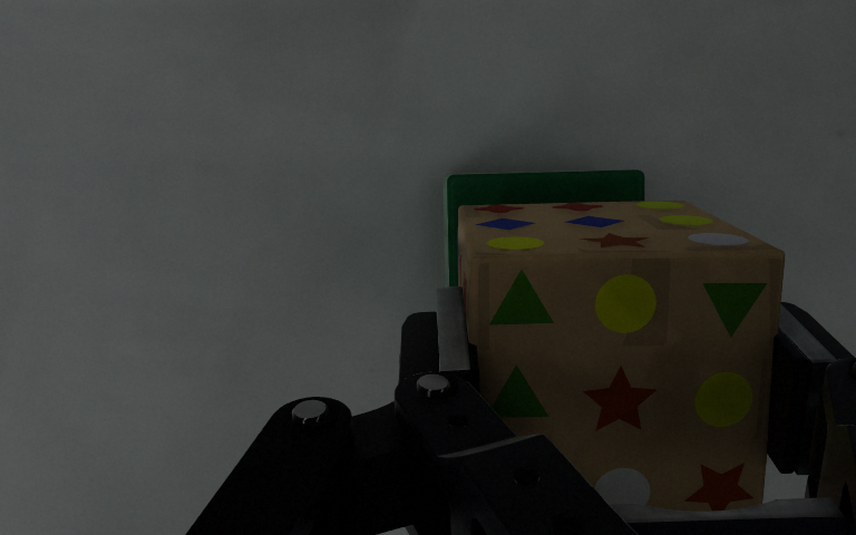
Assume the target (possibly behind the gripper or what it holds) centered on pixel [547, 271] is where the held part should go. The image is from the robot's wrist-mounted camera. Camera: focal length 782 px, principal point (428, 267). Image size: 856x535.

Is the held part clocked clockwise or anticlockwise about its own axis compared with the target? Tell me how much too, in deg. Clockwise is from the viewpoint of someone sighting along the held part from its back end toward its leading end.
Clockwise, 1°
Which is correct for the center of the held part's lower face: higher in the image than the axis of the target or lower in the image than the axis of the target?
Lower
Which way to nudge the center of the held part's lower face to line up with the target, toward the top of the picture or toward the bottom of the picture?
Up
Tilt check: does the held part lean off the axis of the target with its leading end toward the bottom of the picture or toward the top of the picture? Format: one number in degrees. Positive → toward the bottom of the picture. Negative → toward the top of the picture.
-7
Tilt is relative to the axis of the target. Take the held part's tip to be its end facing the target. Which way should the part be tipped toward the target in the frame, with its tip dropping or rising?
dropping
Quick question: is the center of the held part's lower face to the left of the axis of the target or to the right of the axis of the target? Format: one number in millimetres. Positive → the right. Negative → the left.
3.7
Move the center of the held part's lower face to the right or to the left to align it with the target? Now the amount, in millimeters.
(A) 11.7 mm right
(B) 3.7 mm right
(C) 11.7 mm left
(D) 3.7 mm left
D
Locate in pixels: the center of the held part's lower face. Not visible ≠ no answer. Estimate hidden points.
(568, 311)
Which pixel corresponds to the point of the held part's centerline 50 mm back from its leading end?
(617, 393)
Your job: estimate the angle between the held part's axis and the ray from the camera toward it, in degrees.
20°
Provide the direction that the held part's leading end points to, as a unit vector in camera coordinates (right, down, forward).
[0.00, -0.24, 0.97]
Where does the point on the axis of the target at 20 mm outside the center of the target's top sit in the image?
(561, 282)
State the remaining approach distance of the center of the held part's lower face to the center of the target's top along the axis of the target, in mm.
Hard to tell from nearly end-on: about 4 to 25 mm. A look from the side would help.
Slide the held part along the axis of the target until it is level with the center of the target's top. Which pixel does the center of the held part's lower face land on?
(561, 304)
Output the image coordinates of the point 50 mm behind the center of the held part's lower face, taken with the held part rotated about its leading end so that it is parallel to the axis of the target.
(618, 360)
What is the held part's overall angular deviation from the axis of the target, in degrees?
7°
